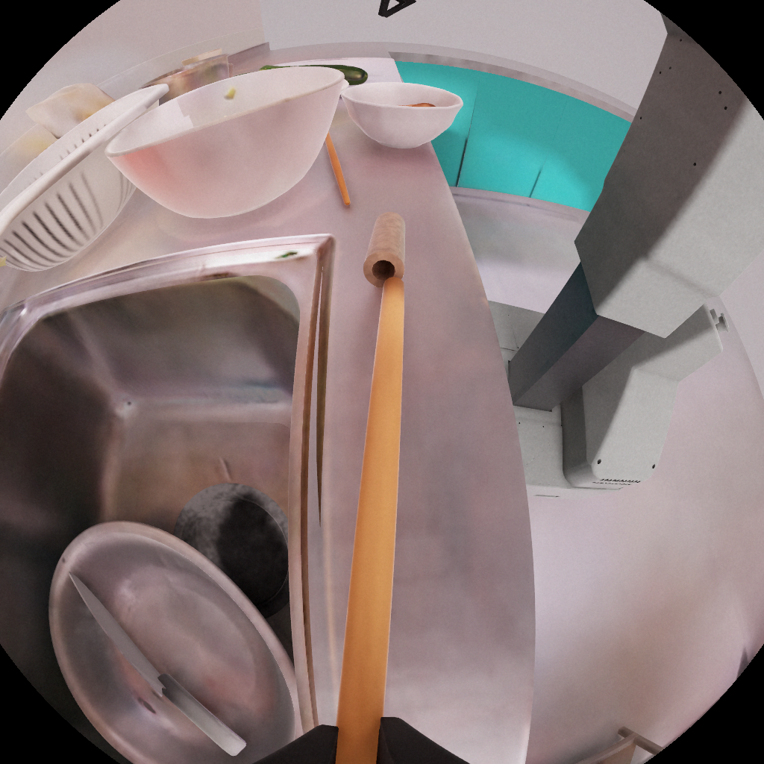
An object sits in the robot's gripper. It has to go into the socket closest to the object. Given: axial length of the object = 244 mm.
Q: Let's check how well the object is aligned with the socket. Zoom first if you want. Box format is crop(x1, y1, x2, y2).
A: crop(340, 230, 440, 330)
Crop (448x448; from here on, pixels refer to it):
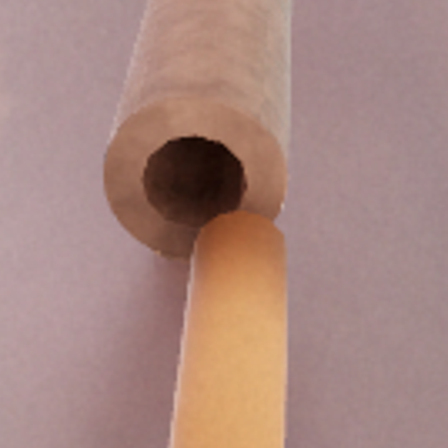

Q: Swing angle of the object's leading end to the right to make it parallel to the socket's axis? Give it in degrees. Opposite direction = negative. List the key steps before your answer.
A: Leading end at (241, 244)
20 mm back along its center line: (230, 397)
If it were straight, that would be at (229, 395)
The difference has a component of 1.1 px to the right
At about 15.5 px/mm, that's 1.1 / 15.5 = 0.1 mm
Its back end leans asin(0.1 / 20) = 0° that way
Answer: 0

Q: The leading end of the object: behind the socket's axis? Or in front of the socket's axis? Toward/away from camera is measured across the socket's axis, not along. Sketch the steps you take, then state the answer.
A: Leading end at (241, 244), socket at (194, 182)
Gap along the axis ≈ 1.7 mm
Pushed straight in, it lands at (242, 233)
Its miss has a component of 46.0 px away from the viewer
Scale that way ≈ 11.46 px/mm
Offset = 46.0 / 11.46 = 4.0 mm
Answer: behind

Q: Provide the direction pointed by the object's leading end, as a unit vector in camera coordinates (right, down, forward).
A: [0.07, -0.74, 0.67]

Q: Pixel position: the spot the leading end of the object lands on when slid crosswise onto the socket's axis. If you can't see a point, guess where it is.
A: (193, 192)
